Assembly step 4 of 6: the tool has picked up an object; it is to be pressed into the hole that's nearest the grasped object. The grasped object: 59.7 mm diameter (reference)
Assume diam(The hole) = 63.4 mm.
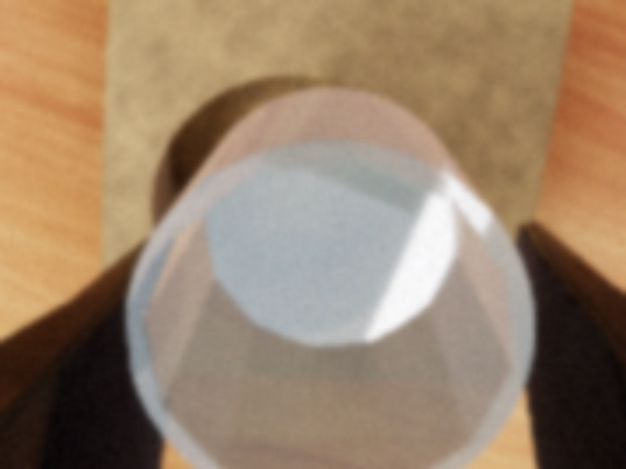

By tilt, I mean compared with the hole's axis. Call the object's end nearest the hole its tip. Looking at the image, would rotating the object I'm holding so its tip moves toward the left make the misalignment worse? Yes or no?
No

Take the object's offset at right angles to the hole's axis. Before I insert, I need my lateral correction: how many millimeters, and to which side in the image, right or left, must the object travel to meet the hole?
8.3 mm, left

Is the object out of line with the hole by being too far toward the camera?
No

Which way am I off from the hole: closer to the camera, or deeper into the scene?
Deeper into the scene.

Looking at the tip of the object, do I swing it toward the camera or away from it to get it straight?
Toward

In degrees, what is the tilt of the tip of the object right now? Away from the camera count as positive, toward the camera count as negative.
+7°

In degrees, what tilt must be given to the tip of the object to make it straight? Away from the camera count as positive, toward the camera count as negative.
-7°
